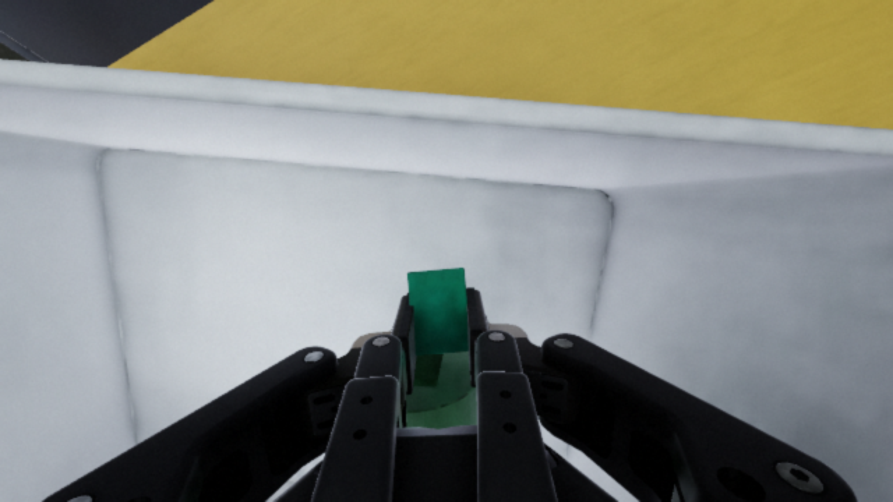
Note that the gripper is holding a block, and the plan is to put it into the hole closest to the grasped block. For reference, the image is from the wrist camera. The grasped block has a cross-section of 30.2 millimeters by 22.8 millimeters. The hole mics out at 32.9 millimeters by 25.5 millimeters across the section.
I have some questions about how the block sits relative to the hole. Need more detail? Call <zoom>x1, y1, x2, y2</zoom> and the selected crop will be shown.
<zoom>360, 210, 570, 420</zoom>
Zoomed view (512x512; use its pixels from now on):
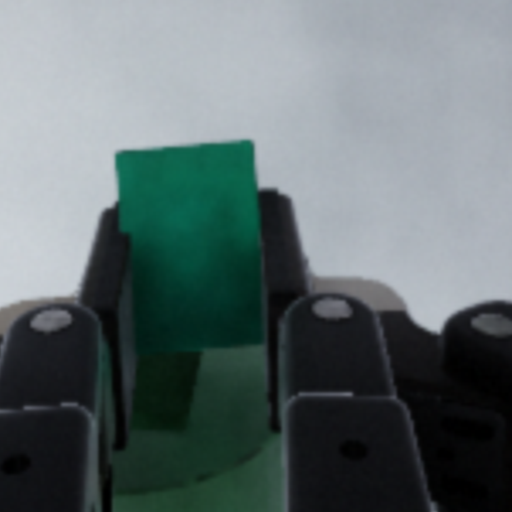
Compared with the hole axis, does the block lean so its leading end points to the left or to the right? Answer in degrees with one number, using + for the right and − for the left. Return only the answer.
3.9
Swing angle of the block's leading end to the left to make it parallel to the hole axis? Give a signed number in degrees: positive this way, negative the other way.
3.9
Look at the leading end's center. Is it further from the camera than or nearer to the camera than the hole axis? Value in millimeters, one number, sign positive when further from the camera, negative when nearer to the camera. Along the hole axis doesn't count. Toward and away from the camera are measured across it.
-5
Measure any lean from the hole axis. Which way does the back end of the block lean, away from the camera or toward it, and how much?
Away from the camera, 16.5 degrees.
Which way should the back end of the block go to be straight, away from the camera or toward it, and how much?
Toward the camera, 16.5 degrees.
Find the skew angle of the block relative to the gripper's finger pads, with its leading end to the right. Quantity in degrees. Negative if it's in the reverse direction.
2.9
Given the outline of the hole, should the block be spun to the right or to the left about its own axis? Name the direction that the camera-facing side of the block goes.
left
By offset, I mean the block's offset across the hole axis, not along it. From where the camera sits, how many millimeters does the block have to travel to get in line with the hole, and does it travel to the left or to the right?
14 mm, to the left
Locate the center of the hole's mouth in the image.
(129, 373)
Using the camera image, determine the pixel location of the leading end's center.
(203, 330)
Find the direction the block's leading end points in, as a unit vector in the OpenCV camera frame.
[0.09, 0.99, -0.07]
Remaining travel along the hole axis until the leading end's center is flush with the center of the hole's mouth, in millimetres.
11 mm
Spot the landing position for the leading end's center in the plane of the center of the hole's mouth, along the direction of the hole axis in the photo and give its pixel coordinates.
(203, 387)
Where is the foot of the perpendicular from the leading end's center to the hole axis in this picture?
(127, 318)
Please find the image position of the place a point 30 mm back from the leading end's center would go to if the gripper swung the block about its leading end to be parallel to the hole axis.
(202, 167)
